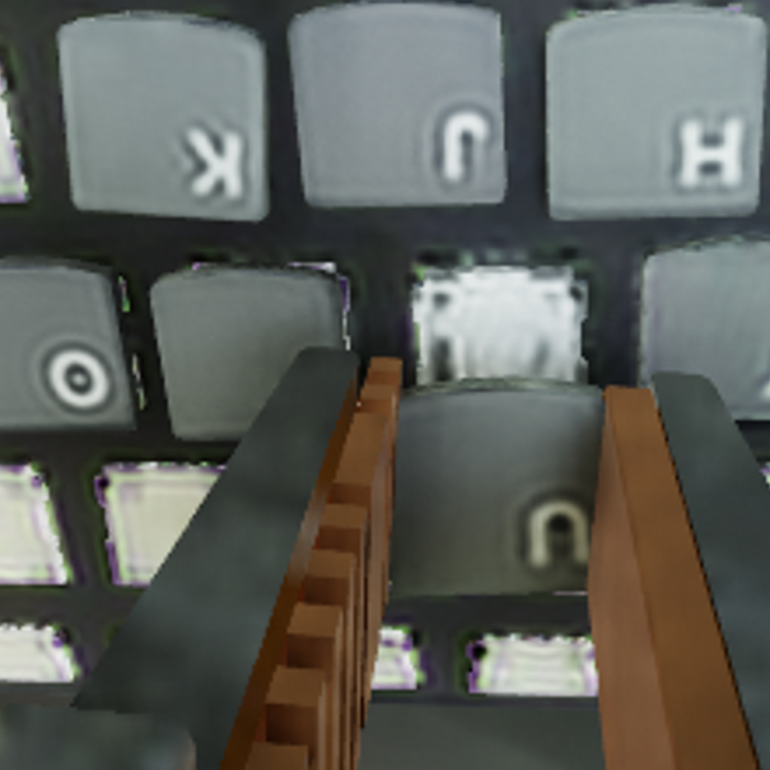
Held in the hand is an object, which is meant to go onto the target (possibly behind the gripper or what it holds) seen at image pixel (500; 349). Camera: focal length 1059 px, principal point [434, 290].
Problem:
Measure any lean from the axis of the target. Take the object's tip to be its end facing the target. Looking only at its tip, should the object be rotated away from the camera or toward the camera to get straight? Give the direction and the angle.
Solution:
Toward the camera, 6°
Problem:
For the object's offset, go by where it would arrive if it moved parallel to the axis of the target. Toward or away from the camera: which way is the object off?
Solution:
Away from the camera
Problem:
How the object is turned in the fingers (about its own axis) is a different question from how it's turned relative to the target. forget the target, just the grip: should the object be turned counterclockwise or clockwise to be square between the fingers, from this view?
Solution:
clockwise
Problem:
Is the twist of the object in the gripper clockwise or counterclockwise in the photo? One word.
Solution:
counterclockwise
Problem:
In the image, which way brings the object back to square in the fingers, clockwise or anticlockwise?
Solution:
clockwise
